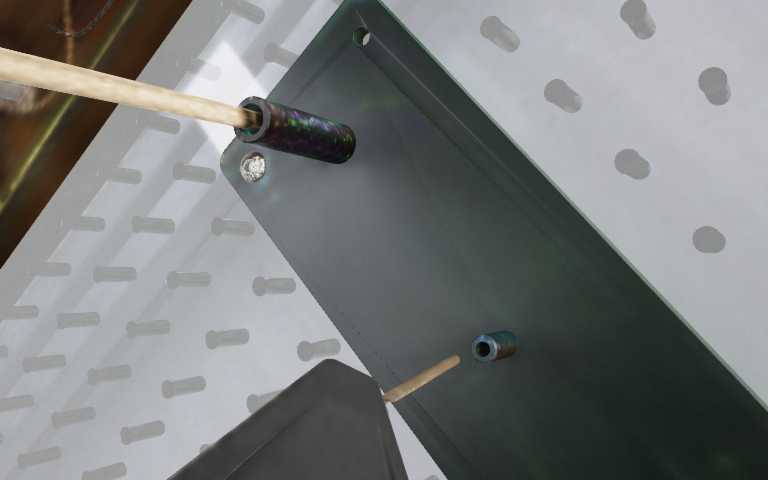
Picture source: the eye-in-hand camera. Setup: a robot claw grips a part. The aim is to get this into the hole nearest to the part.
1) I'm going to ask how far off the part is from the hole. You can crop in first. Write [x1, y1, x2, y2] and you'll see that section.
[380, 270, 530, 420]
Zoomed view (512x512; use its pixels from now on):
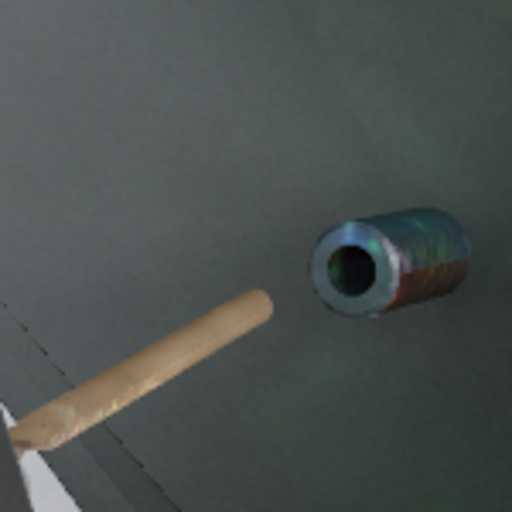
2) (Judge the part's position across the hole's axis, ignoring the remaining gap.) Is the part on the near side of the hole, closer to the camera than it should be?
No
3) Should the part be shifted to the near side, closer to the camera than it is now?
Yes
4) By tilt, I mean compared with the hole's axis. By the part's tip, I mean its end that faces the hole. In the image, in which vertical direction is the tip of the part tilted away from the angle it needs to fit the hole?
Up
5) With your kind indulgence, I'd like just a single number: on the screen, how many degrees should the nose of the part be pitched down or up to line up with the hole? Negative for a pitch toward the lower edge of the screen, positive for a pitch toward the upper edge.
-7°
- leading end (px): (257,304)
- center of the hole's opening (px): (351,270)
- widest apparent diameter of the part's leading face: 36 px
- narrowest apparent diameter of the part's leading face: 31 px
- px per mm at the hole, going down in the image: 15.4
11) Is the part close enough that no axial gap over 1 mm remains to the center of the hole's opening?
no
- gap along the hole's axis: 4.9 mm
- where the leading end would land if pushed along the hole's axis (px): (287,297)
